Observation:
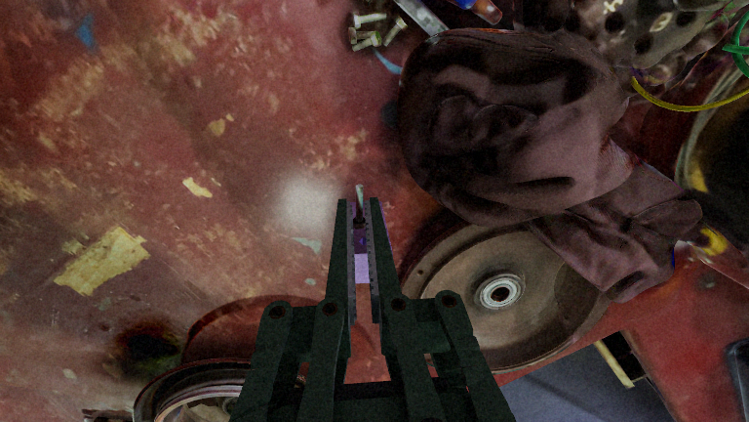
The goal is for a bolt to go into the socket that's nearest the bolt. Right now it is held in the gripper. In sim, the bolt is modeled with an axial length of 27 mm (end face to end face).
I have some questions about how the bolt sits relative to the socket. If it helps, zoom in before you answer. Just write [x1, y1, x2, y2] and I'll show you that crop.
[310, 150, 430, 270]
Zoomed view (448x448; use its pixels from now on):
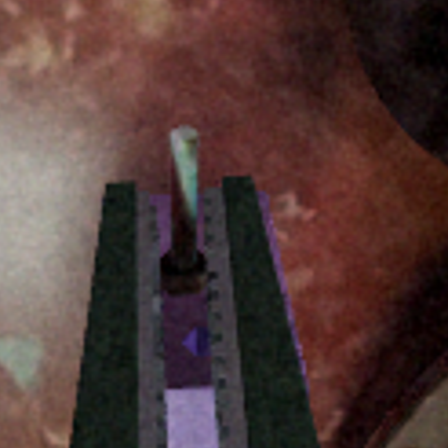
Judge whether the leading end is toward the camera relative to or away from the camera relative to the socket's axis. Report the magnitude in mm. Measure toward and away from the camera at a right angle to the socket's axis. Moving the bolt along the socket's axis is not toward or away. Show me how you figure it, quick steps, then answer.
Leading end at (183, 282), socket at (212, 341)
Gap along the axis ≈ 15.1 mm
Pushed straight in, it lands at (185, 361)
Its miss has a component of 19.7 px toward the camera
Scale that way ≈ 3.36 px/mm
Offset = 19.7 / 3.36 = 5.9 mm
Answer: Toward, 5.9 mm
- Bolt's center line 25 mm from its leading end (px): (179, 144)
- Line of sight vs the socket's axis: 57°
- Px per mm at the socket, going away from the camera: 3.3
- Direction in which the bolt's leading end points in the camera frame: [0.00, 0.84, 0.55]
